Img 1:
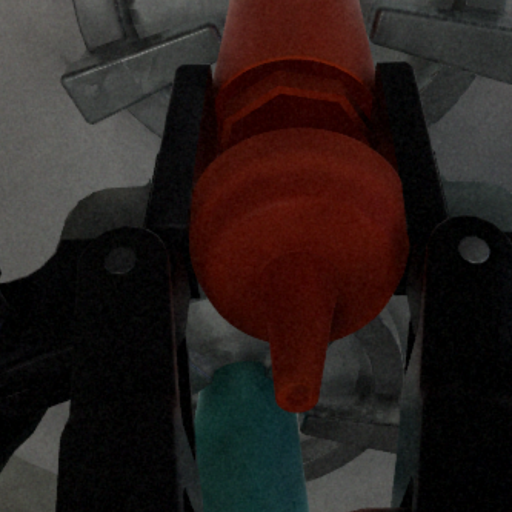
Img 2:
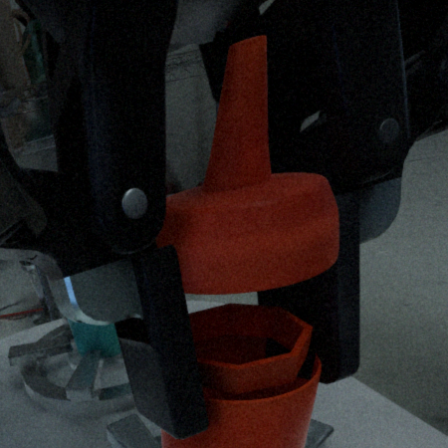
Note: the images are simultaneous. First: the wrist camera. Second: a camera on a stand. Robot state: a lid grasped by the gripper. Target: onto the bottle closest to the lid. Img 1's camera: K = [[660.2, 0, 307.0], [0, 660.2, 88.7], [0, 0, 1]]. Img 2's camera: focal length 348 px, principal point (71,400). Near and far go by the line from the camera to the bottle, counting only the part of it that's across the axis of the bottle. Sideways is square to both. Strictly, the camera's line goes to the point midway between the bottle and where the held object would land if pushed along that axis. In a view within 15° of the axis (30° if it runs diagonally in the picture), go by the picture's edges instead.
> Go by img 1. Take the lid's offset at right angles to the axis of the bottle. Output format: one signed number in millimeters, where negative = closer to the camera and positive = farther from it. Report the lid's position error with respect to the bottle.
2.7

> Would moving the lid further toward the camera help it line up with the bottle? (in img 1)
Yes
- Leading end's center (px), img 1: (299,221)
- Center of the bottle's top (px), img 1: (295,158)
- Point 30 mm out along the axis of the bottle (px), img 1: (304,275)
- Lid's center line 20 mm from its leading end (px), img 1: (303,314)
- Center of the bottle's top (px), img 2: (234,331)
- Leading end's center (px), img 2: (229,262)
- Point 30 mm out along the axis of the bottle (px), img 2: (244,174)
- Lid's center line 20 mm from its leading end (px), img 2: (237,142)
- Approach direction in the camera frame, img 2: [0.22, 0.78, 0.59]
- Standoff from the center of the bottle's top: 14.6 mm
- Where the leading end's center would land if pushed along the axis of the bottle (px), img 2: (226,327)
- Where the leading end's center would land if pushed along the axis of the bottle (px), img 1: (295,171)
